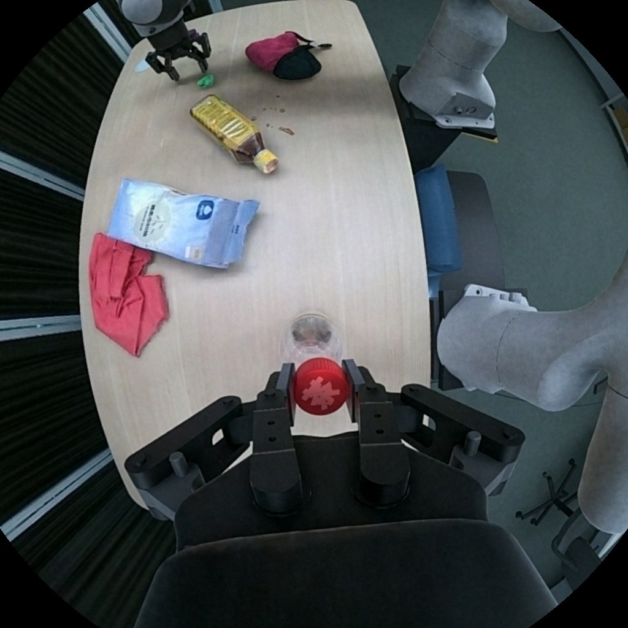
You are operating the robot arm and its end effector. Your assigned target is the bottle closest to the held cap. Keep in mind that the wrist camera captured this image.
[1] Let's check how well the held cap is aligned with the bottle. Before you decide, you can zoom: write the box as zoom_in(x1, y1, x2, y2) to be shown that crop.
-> zoom_in(270, 330, 370, 430)
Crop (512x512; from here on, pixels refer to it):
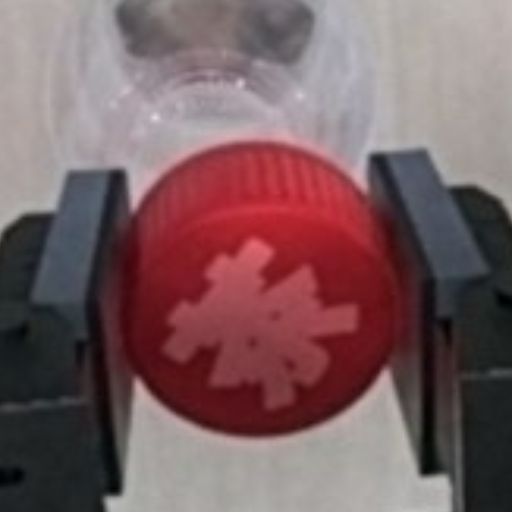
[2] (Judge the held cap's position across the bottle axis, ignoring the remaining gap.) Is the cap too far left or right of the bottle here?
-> right
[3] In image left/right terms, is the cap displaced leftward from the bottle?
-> No
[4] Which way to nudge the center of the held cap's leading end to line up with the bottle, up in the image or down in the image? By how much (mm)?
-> Up, 1 mm
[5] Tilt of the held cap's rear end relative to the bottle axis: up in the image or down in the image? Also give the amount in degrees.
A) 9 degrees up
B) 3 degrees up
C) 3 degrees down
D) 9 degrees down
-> D
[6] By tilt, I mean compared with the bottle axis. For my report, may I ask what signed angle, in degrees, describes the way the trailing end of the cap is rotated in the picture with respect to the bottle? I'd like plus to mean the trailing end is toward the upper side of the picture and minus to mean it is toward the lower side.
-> -9°
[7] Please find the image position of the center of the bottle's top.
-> (210, 189)
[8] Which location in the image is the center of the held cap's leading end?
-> (254, 260)
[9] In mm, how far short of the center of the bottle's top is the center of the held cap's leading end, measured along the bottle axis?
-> Can't tell exactly from nearly end-on: about 15 to 34 mm. A look from the side would help.
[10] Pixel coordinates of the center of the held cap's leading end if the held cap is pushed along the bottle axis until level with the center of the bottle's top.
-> (249, 193)
